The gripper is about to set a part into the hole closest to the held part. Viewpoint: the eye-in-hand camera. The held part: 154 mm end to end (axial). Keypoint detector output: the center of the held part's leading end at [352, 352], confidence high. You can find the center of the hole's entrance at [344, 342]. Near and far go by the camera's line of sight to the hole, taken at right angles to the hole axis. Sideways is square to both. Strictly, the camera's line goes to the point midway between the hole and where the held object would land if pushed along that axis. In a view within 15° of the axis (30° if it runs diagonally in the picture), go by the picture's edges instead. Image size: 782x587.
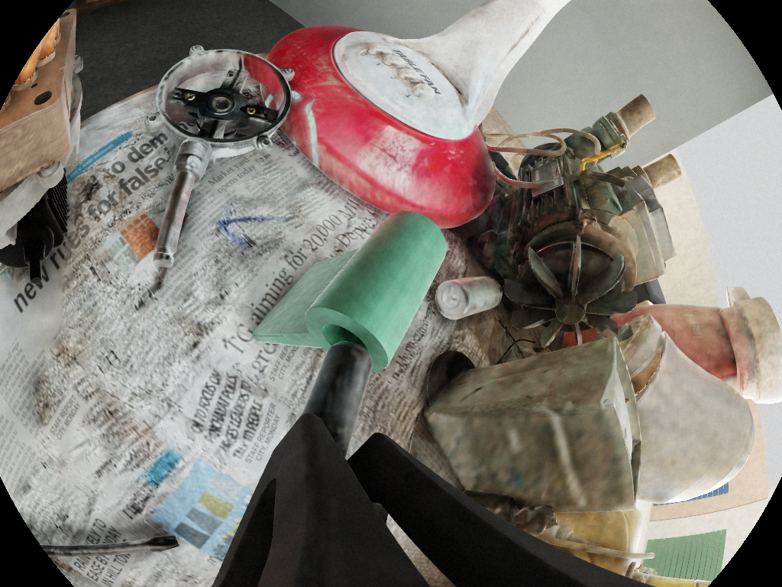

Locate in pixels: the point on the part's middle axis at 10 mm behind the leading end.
[341, 383]

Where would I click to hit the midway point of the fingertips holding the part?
[330, 443]

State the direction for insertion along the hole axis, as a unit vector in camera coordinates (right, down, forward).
[0.42, -0.66, 0.62]

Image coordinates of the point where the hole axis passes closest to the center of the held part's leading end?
[338, 351]

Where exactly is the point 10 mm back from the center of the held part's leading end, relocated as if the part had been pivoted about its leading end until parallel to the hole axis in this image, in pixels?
[333, 381]

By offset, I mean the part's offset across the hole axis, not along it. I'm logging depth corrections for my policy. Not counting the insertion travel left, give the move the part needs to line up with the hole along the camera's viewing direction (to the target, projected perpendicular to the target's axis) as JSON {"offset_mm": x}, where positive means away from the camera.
{"offset_mm": 4.9}

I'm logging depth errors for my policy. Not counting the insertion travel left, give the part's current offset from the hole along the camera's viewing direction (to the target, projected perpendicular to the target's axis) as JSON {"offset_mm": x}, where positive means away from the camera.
{"offset_mm": -4.9}

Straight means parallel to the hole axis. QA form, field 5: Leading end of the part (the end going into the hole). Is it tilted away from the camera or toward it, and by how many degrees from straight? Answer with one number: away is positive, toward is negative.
8°

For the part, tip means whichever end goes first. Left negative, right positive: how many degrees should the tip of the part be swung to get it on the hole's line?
11°

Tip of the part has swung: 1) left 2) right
1

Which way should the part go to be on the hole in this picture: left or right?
left

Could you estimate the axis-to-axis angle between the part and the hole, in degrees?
13
